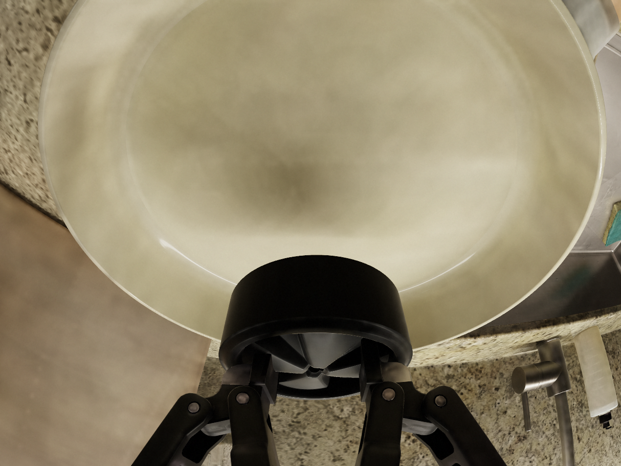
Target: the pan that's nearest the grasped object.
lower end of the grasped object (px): (315, 316)
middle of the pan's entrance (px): (312, 271)
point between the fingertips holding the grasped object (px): (315, 323)
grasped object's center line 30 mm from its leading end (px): (315, 372)
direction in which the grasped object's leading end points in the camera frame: [0.01, -0.63, 0.77]
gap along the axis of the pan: 15.1 mm
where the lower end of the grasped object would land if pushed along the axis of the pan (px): (316, 290)
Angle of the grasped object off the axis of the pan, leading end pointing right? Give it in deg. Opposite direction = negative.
-3
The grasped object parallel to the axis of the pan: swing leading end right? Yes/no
yes
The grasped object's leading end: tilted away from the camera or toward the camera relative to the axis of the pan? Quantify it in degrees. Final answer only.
away, 9°
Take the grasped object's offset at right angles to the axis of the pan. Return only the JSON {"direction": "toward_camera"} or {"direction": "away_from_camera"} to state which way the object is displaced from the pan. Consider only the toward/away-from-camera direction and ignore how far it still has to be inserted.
{"direction": "away_from_camera"}
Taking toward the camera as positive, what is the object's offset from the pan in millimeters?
-18.0 mm
